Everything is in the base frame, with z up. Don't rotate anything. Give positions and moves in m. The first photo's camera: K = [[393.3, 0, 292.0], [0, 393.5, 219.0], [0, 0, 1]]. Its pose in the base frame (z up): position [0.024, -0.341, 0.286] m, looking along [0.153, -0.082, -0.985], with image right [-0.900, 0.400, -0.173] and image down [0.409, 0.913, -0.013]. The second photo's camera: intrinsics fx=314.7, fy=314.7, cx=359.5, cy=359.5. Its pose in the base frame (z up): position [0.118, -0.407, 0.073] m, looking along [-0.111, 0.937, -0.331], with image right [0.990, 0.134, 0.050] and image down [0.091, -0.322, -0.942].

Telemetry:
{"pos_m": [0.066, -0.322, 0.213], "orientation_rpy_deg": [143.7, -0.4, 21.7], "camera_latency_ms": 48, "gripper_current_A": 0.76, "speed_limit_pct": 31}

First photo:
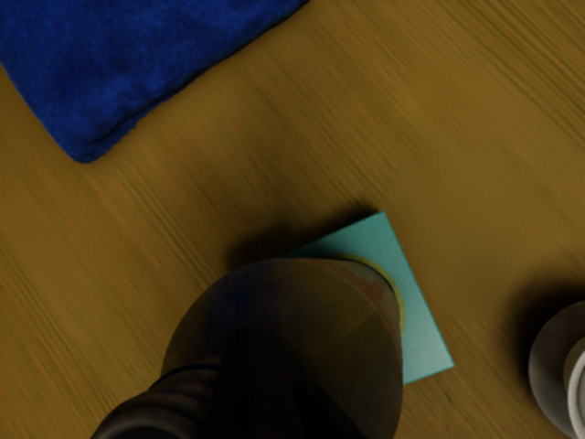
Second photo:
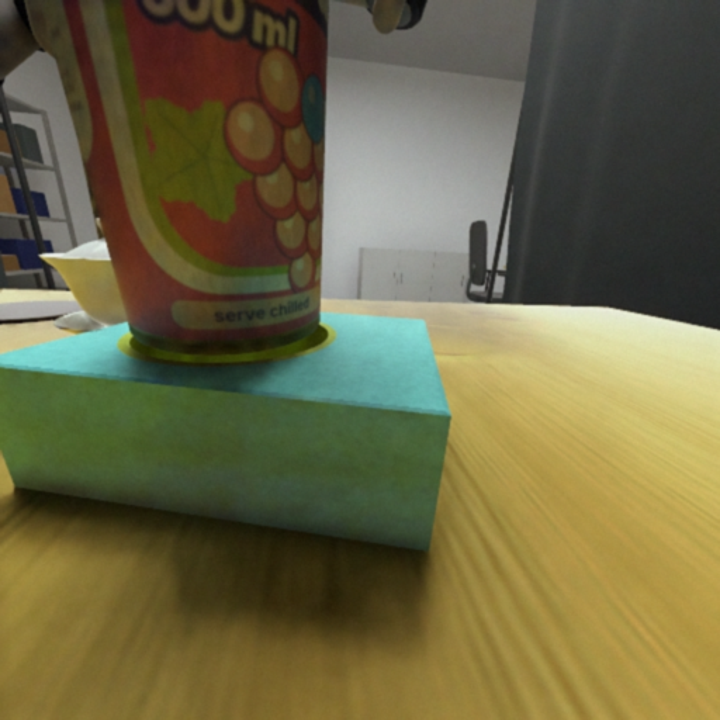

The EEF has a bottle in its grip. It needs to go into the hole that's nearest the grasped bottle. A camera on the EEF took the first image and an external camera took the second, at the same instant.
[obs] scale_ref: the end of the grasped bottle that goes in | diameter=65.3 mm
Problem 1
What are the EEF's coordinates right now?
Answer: [0.066, -0.322, 0.213]
